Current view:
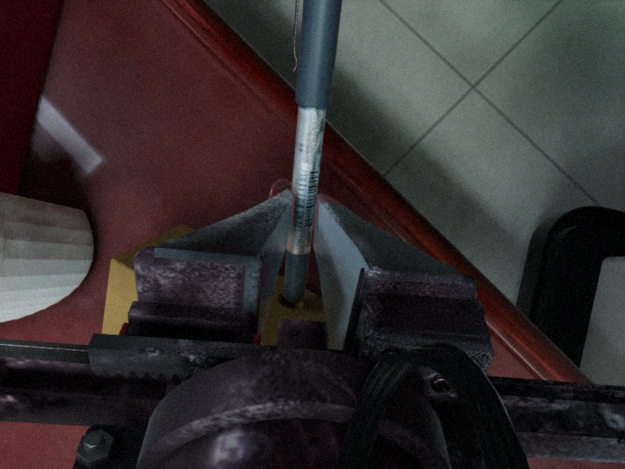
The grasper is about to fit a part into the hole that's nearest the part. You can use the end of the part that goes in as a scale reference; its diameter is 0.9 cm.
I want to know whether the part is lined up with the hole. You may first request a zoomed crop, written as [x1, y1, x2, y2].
[250, 240, 360, 350]
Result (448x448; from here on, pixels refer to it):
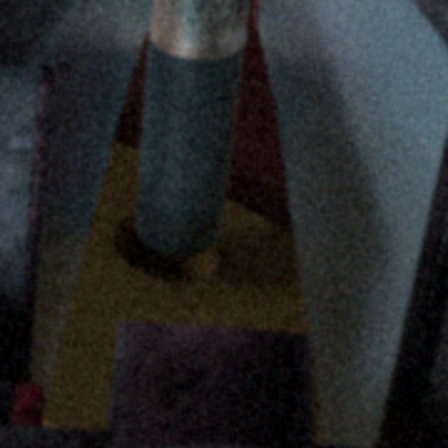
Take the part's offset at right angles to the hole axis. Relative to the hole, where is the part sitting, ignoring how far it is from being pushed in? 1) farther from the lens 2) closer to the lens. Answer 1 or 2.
2
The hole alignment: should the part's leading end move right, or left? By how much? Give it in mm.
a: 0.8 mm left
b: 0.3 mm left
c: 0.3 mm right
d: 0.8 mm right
a
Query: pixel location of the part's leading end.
(177, 234)
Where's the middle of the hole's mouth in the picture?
(165, 246)
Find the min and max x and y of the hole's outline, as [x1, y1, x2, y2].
[112, 212, 218, 281]
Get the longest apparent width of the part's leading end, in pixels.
88 px
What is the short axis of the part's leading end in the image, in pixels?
49 px
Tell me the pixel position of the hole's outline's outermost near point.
(155, 277)
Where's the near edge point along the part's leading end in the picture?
(169, 259)
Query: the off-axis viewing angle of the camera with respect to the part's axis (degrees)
56 degrees
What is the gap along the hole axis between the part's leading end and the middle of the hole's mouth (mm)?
4.5 mm
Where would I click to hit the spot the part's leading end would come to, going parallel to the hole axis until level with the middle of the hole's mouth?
(165, 270)
